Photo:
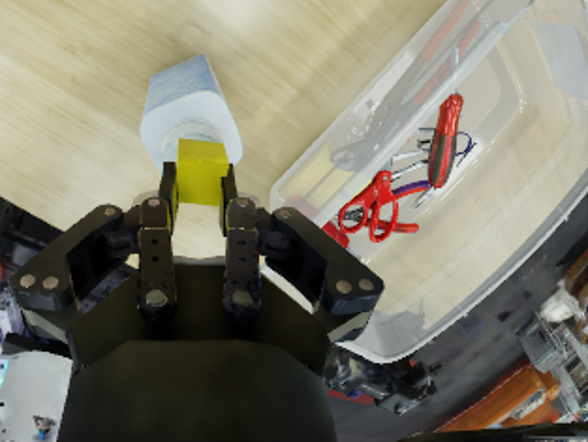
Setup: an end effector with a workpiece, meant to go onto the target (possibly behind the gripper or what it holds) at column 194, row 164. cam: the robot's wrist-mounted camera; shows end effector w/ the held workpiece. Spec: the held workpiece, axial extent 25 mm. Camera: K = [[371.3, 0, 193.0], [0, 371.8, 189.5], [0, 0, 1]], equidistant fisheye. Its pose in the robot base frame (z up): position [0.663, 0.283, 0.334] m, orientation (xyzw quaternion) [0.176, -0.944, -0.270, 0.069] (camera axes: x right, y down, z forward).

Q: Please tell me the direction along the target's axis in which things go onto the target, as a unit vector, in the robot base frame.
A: [0.00, 0.00, -1.00]
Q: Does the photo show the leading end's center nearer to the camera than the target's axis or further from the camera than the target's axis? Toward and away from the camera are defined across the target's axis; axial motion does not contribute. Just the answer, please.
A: nearer
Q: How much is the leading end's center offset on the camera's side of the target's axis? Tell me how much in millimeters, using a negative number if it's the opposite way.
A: 3.7
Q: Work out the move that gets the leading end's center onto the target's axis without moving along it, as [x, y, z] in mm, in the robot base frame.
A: [0.1, 4.3, 0.0]
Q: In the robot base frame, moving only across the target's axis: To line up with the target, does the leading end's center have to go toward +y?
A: yes
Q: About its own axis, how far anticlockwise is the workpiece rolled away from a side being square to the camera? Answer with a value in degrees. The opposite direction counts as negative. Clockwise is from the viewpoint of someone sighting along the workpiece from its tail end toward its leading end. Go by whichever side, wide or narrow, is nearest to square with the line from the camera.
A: -13.8
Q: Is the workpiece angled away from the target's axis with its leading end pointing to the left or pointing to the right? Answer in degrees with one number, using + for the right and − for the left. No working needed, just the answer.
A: 0.0
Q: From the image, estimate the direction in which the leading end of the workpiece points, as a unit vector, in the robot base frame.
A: [-0.01, 0.01, -1.00]
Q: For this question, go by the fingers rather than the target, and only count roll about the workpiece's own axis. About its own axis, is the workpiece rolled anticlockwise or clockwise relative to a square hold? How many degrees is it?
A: clockwise, 8.2 degrees
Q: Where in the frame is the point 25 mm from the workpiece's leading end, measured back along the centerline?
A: (200, 183)
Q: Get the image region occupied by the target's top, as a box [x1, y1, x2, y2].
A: [160, 132, 228, 193]
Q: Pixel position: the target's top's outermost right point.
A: (228, 161)
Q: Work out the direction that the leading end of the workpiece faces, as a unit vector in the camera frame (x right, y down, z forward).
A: [-0.03, -0.52, 0.85]
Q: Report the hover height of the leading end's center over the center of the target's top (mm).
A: 3.0 mm
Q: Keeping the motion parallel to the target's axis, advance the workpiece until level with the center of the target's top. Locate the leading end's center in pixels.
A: (197, 158)
